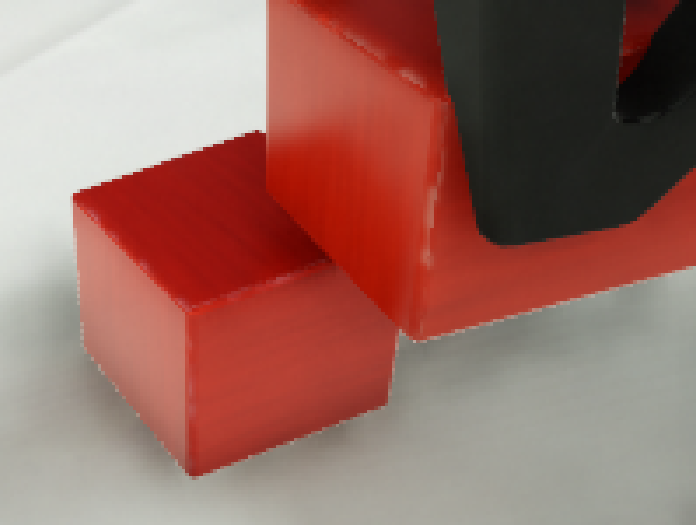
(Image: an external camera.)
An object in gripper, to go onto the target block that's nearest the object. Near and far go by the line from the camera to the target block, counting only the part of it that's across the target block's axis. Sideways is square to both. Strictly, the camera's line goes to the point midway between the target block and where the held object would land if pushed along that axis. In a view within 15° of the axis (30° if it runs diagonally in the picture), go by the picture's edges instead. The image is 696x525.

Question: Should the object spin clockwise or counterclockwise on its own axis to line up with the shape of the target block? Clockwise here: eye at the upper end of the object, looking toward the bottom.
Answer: Counterclockwise
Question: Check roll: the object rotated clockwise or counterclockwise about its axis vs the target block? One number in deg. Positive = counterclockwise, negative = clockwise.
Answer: -9
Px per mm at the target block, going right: 8.0
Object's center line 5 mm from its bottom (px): (465, 190)
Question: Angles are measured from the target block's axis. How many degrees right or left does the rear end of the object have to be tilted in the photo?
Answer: 2° right.
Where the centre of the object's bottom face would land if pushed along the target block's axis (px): (456, 246)
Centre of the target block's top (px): (228, 207)
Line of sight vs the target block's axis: 55°
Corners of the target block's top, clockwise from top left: (66, 190), (259, 124), (421, 228), (190, 312)
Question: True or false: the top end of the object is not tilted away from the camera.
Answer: True
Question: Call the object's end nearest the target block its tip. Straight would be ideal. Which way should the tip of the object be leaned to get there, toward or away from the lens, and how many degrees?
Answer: Toward the lens, 2°
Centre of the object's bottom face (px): (461, 224)
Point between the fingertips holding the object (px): (444, 148)
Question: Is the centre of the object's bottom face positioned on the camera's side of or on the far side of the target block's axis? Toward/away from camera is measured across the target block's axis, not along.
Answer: Camera's side
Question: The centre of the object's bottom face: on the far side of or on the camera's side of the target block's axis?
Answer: Camera's side
